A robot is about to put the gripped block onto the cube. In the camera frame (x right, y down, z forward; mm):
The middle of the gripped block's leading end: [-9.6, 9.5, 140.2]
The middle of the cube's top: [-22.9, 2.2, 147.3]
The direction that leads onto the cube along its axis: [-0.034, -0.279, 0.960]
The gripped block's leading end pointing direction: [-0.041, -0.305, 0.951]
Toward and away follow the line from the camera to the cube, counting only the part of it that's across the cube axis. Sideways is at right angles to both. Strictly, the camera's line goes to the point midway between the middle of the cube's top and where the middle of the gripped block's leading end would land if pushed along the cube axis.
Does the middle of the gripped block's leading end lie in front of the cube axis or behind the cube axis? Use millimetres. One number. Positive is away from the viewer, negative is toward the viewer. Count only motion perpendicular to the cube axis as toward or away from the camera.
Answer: 2

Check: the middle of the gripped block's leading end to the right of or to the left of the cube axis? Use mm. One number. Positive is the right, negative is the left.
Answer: 14

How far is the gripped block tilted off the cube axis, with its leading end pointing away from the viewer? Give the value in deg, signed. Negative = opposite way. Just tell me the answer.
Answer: -1

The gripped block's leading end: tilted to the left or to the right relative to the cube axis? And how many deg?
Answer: Left, 1°
